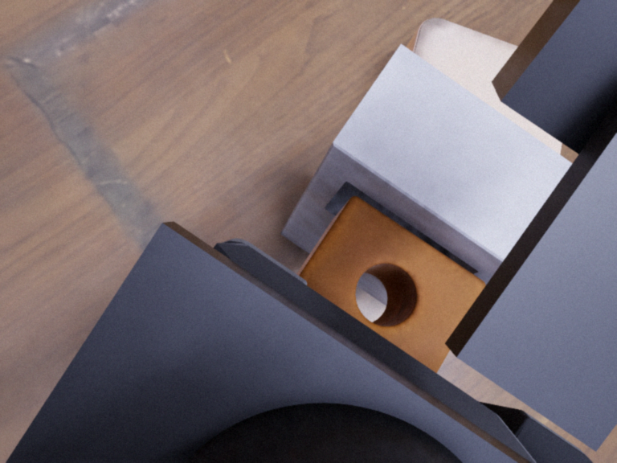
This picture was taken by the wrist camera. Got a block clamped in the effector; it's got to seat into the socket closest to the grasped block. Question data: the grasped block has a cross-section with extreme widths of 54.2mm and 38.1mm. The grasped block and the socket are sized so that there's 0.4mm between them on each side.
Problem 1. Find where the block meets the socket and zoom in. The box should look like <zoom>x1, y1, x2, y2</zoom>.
<zoom>200, 80, 540, 420</zoom>
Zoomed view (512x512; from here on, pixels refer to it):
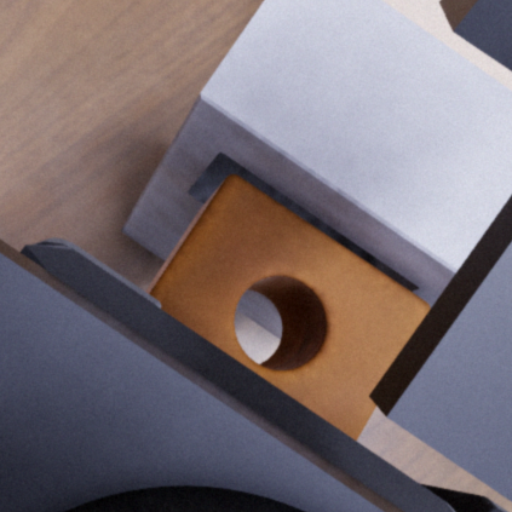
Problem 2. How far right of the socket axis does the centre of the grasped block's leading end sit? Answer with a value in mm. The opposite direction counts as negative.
5.0
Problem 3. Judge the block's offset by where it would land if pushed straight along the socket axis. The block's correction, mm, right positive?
-5.0 mm
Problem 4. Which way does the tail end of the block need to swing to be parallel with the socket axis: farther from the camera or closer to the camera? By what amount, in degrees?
3 degrees closer
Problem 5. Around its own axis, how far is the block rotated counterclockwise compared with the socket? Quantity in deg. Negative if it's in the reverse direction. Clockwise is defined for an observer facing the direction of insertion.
2
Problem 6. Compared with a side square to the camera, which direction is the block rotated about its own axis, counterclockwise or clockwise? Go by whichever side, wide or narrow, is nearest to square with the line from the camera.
Clockwise
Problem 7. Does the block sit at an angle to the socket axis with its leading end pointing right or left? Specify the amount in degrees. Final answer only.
1 degree right
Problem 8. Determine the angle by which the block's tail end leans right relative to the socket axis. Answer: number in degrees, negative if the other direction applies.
-1
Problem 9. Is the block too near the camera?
Yes
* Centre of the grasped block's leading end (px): (308, 249)
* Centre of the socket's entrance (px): (292, 236)
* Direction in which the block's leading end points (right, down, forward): [0.55, -0.81, 0.19]
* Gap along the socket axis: 1.7 mm
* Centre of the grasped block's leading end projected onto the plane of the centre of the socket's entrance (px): (311, 243)
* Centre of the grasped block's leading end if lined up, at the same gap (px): (289, 241)
